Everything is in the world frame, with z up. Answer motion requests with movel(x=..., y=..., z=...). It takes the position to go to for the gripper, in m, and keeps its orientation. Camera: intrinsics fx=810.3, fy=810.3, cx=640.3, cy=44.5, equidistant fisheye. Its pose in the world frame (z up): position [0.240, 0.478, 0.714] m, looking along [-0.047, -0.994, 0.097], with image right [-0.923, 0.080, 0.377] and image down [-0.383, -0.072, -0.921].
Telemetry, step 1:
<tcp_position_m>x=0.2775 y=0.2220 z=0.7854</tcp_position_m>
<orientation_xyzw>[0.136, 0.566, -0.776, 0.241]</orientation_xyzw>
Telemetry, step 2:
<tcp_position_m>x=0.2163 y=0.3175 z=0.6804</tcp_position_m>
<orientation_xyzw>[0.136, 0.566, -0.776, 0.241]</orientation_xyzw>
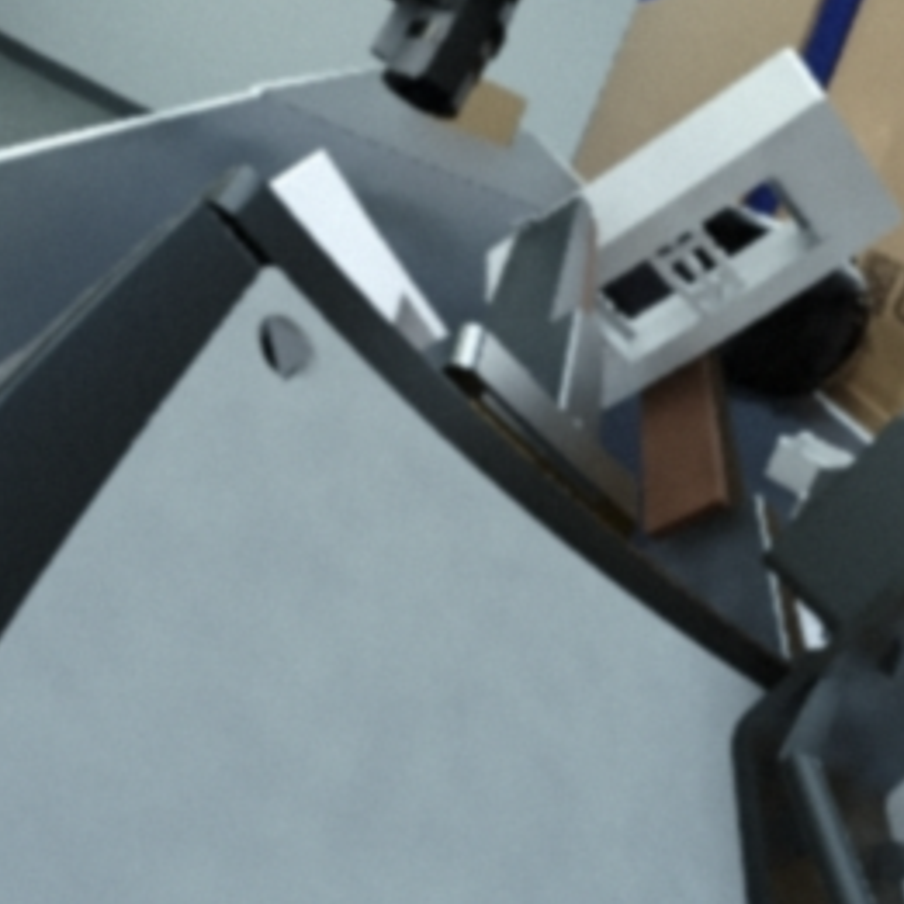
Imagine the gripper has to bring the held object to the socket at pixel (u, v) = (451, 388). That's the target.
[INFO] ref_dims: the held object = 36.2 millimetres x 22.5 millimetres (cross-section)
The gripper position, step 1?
x=0.2775 y=0.2220 z=0.7854
